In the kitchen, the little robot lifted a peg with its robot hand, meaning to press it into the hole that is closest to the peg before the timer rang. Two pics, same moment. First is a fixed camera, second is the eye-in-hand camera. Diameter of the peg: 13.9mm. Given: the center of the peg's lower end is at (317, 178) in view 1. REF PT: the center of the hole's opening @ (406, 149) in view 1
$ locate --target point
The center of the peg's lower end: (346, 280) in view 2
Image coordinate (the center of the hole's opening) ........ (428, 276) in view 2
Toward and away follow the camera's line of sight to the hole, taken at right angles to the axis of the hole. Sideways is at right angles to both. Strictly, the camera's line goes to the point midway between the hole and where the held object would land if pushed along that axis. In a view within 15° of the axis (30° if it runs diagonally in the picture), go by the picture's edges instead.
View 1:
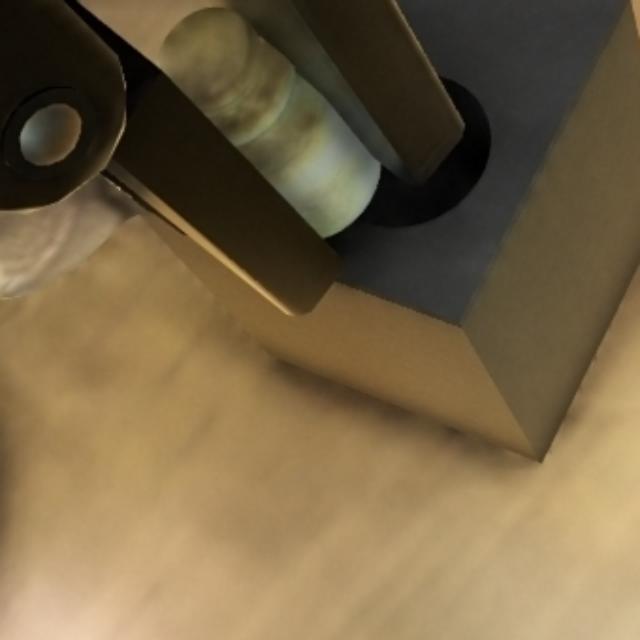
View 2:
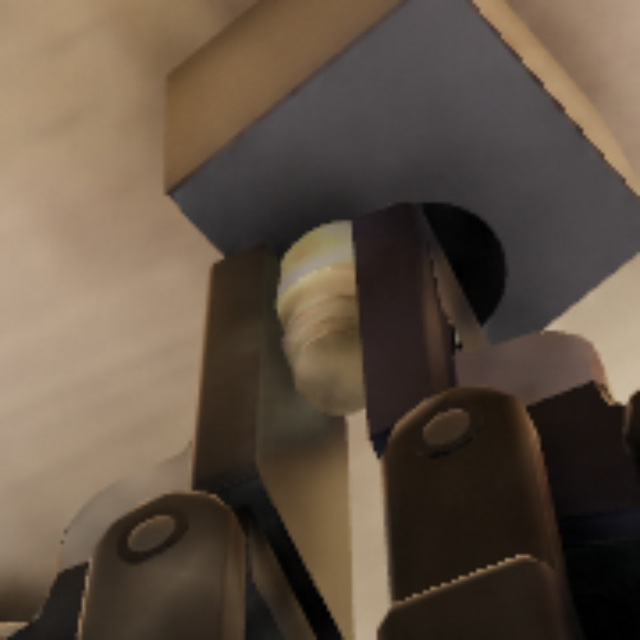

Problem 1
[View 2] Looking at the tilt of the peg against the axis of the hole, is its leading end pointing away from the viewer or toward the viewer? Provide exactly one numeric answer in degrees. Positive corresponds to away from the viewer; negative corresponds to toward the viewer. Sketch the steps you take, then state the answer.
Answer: Leading end at (346, 280)
20 mm back along its center line: (340, 370)
If it were straight, that would be at (364, 373)
The difference has a component of 8.0 px toward the viewer
At about 10.03 px/mm, that's 8.0 / 10.03 = 0.8 mm
Its back end leans asin(0.8 / 20) = 2° that way, so its leading end points away from the viewer
Final answer: 2
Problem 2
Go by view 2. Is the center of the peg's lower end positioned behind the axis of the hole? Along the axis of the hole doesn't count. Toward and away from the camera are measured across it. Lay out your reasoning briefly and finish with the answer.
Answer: View 2: leading end at (346, 280), hole at (428, 276)
View 1: leading end at (317, 178), hole at (406, 149)
Let g be the gap along the axis, d the offset away from view 2's camera, and s the offset to the right in view 2
s ≈ -8.1 mm
In view 2 it looks -1.9 mm out along the axis: 0.43 g + 0.9 d + 0.04 s = -1.9
In view 1 it looks 1.6 mm out along the axis: 0.59 g - 0.79 d + 0.16 s = 1.6
Solving: g = 1.6 mm, d = -2.5 mm
Final answer: No
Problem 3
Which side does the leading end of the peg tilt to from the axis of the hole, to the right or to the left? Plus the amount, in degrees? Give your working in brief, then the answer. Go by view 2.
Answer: Leading end at (346, 280)
20 mm back along its center line: (340, 370)
If it were straight, that would be at (364, 373)
The difference has a component of 22.7 px to the left
At about 11.11 px/mm, that's 22.7 / 11.11 = 2.0 mm
Its back end leans asin(2.0 / 20) = 6° that way, so its leading end points to the right
Final answer: Right, 6°
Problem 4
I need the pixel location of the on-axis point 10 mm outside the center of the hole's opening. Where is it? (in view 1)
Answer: (373, 87)
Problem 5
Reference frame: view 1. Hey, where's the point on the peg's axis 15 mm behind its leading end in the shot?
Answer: (237, 91)
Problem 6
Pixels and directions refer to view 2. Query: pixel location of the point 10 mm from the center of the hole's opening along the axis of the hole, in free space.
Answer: (440, 319)
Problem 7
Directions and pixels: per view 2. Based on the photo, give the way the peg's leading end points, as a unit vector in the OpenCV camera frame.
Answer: [-0.03, -0.22, 0.97]
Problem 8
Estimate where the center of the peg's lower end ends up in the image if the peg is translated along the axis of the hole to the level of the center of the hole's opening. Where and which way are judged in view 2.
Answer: (345, 274)
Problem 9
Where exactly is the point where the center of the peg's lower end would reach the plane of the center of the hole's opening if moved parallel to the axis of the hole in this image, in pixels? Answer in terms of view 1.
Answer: (323, 187)
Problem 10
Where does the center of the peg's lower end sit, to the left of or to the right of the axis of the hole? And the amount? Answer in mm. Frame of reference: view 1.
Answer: Left, 8.4 mm
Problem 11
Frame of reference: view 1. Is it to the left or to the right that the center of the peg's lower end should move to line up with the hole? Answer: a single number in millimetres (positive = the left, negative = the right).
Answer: -8.4
